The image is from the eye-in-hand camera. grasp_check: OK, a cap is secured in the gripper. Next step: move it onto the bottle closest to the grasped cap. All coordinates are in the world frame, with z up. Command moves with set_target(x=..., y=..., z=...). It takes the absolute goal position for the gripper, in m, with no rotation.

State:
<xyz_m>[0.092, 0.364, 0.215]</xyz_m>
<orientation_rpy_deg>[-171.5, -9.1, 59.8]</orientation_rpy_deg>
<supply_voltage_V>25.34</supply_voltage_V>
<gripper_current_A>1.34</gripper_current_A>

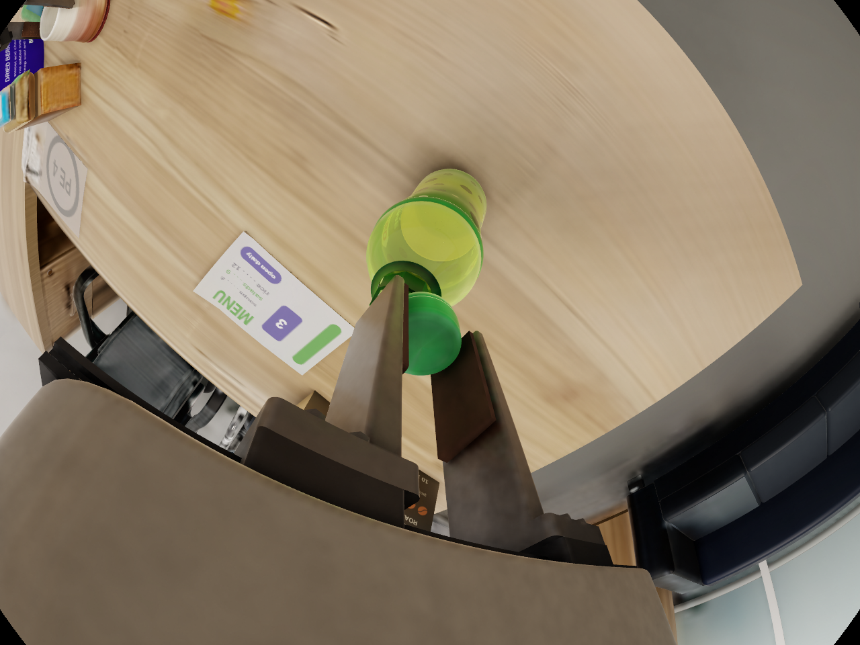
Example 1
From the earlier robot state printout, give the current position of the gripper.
[0.092, 0.364, 0.215]
